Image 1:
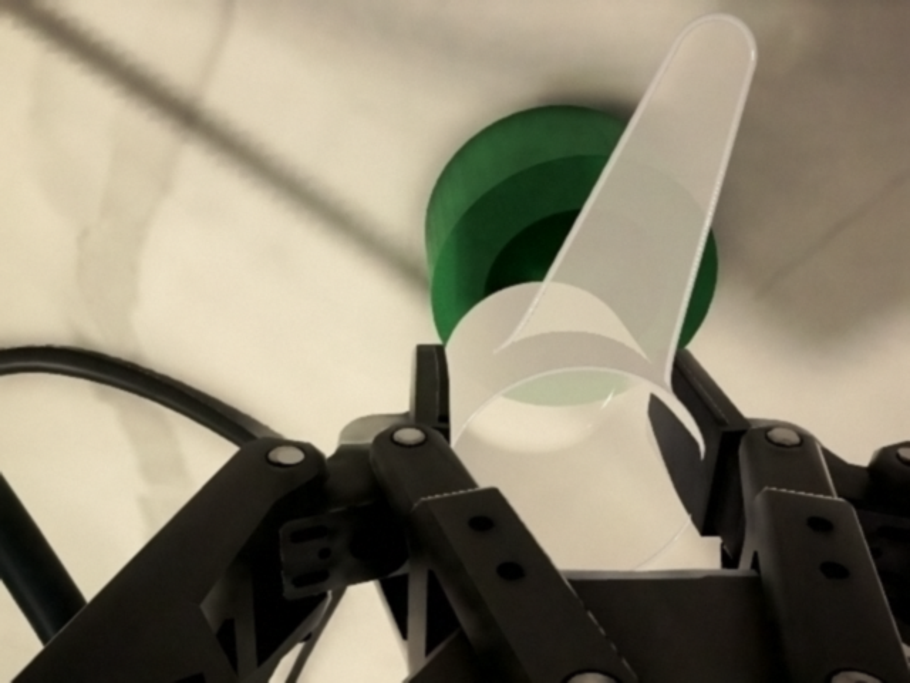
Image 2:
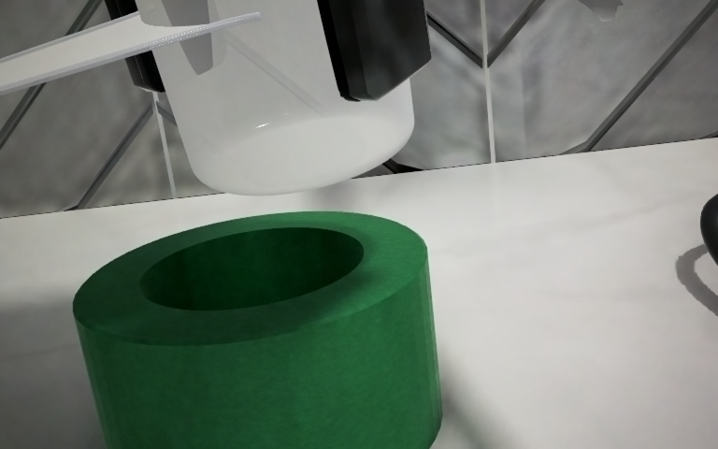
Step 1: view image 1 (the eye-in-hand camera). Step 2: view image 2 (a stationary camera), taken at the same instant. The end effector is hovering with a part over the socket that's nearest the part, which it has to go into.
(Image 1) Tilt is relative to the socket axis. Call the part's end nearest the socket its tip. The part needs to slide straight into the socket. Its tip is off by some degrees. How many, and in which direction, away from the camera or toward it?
9 degrees, away from the camera.

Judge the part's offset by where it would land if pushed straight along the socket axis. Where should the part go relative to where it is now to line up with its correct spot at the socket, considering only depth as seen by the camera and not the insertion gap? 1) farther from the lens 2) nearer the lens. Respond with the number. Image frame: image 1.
2

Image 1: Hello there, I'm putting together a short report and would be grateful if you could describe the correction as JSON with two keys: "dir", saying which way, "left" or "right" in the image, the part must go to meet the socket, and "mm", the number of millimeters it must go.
{"dir": "right", "mm": 14.7}

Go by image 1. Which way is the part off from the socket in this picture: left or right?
left
